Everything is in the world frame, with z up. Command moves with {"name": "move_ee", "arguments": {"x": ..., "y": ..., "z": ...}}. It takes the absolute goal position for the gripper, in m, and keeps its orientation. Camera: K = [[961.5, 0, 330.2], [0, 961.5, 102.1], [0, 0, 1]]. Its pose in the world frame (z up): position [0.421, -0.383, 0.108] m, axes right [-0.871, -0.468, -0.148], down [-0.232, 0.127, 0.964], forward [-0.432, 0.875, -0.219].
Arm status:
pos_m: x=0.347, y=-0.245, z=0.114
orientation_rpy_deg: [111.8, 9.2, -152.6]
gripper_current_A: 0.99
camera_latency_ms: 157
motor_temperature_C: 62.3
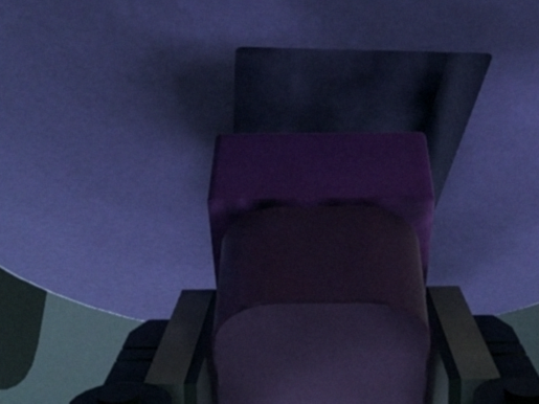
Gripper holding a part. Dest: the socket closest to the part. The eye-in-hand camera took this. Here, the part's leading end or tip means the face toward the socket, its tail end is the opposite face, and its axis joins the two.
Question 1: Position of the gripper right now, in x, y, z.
x=0.347, y=-0.245, z=0.114
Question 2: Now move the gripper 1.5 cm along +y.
{"name": "move_ee", "arguments": {"x": 0.347, "y": -0.230, "z": 0.114}}
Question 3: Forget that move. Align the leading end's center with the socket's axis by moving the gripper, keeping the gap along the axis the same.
{"name": "move_ee", "arguments": {"x": 0.349, "y": -0.256, "z": 0.109}}
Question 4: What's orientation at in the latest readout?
[111.8, 9.2, -152.6]
